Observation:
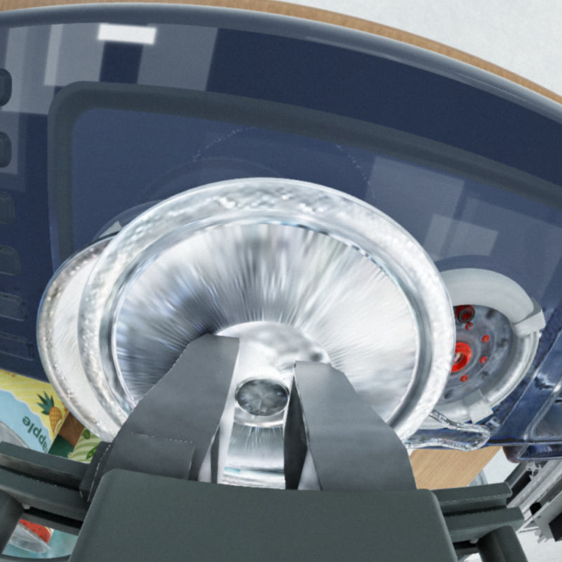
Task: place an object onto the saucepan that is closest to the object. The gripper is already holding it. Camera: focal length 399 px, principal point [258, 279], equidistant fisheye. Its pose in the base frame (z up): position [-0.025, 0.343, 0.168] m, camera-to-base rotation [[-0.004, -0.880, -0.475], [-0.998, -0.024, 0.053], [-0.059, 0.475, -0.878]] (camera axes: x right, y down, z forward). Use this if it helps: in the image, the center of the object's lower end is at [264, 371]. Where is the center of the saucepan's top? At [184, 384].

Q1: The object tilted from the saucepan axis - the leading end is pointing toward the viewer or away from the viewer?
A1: Away

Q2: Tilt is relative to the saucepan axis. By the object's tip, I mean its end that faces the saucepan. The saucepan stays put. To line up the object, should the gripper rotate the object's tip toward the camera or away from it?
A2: Rotate the tip 3° toward the camera.

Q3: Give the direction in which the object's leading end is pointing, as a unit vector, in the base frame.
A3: [-0.04, 0.01, -1.00]

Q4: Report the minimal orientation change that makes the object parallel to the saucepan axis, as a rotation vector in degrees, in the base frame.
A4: [0, -2, 0]

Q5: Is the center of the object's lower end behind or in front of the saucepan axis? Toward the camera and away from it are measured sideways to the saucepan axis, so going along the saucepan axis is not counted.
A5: In front

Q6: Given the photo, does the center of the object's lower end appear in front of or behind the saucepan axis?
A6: In front

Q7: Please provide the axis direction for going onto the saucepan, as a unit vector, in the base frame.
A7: [0.00, 0.00, -1.00]
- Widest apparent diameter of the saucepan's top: 326 px
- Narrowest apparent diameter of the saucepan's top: 242 px
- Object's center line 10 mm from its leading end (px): [262, 396]
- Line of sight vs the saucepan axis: 46°
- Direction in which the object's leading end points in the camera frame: [0.05, -0.44, 0.90]
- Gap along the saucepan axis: 6 mm
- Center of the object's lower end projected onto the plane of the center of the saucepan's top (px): [265, 357]
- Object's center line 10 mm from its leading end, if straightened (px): [262, 398]
